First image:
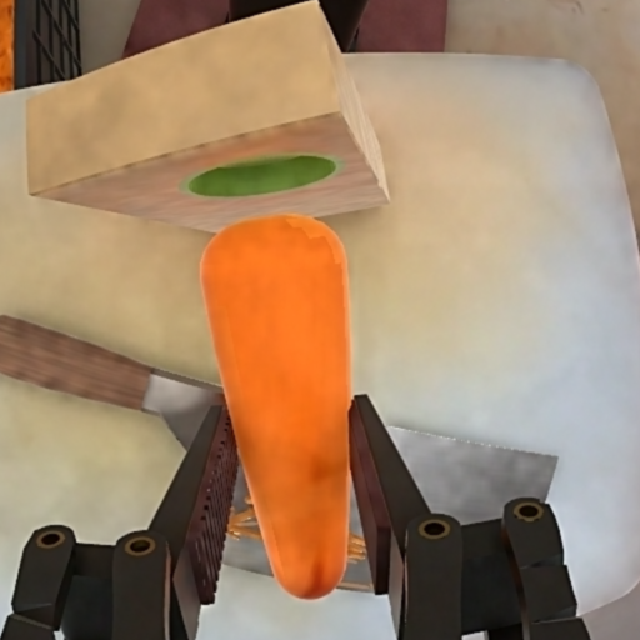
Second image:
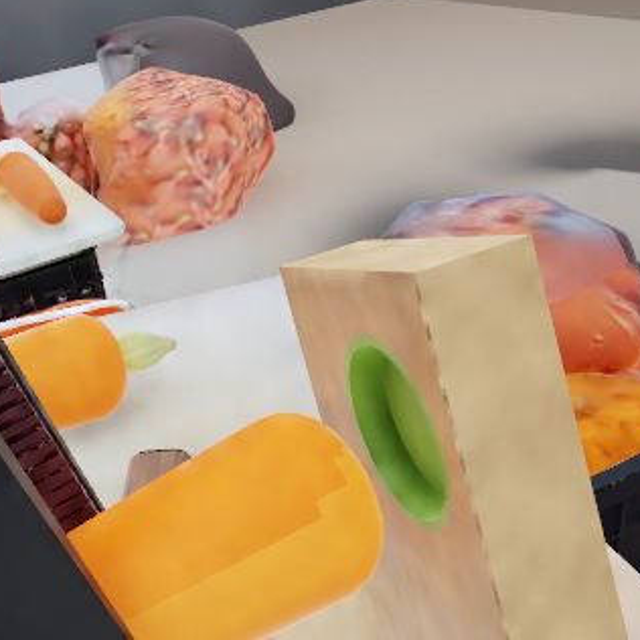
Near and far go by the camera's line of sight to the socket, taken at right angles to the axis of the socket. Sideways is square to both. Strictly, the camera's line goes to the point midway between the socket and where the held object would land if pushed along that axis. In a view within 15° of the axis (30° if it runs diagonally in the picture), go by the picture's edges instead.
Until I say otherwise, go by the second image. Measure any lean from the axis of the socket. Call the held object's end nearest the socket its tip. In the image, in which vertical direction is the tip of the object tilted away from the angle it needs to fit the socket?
Up

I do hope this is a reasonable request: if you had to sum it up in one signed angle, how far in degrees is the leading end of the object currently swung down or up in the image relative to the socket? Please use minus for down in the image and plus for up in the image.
+6°

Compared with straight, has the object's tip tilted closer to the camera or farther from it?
Closer to the camera.

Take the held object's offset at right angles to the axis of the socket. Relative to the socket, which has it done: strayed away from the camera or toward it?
away

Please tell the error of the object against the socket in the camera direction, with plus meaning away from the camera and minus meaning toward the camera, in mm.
+5.6 mm

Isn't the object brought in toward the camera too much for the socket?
No

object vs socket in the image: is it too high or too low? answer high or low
low

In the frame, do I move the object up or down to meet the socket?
up
